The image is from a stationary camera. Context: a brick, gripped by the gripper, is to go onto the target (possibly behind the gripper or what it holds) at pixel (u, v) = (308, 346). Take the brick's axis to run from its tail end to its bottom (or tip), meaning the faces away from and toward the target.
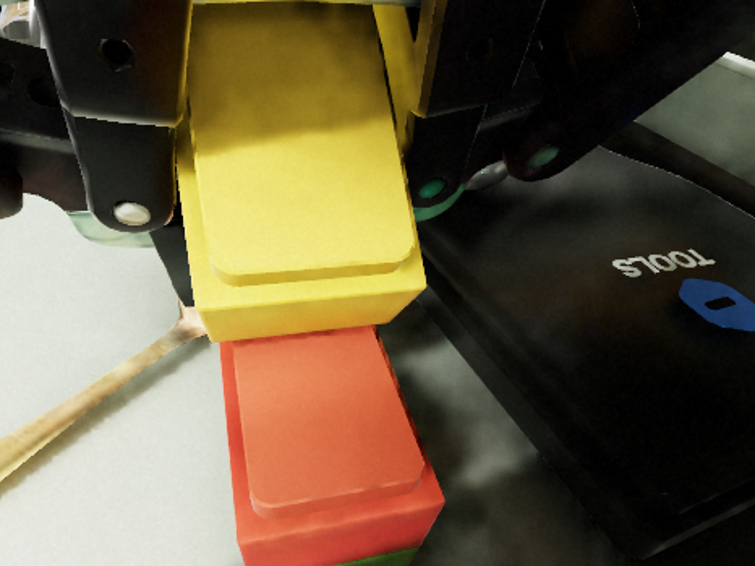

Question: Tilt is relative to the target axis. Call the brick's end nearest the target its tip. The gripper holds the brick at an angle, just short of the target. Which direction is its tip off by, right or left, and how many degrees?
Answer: Left, 5 degrees
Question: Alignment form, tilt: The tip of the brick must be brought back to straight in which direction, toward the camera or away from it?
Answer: The tip must be brought back 32° toward the camera.
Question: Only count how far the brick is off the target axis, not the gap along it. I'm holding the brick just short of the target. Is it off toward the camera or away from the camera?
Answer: It's off away from the camera.
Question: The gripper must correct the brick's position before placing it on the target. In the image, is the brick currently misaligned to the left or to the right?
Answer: To the left
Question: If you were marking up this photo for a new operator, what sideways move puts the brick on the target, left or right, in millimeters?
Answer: Right, 5.0 mm
